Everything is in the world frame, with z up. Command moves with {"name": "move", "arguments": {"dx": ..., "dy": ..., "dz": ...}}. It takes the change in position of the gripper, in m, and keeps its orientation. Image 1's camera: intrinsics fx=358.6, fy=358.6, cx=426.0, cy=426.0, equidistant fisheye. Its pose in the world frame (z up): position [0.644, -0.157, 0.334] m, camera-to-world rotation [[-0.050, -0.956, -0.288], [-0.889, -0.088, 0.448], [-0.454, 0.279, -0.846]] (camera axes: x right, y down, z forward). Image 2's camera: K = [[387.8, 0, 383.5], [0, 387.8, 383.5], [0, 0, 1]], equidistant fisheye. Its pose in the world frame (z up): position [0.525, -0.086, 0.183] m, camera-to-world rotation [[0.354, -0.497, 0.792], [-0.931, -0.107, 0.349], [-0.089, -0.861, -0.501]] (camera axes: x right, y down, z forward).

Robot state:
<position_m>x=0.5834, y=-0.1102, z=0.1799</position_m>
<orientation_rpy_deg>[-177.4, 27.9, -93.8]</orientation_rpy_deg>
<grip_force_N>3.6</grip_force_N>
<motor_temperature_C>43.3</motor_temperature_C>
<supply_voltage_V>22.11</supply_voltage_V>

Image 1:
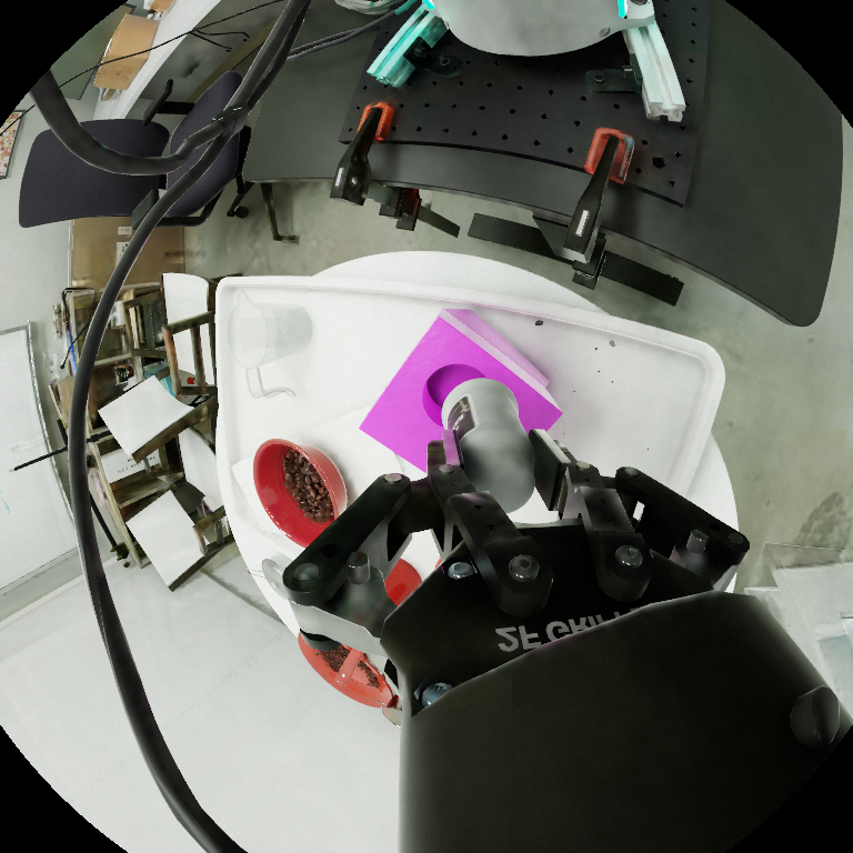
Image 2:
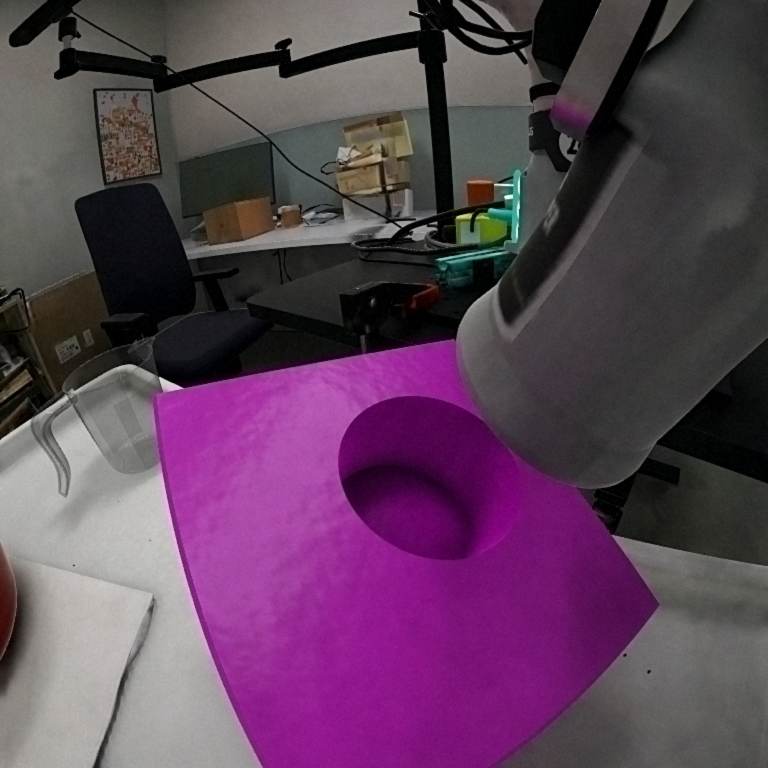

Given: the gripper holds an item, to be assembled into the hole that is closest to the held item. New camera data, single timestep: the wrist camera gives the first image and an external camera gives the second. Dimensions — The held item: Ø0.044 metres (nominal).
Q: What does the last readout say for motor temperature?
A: 43.3 C

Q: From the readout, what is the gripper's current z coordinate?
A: 0.1799 m
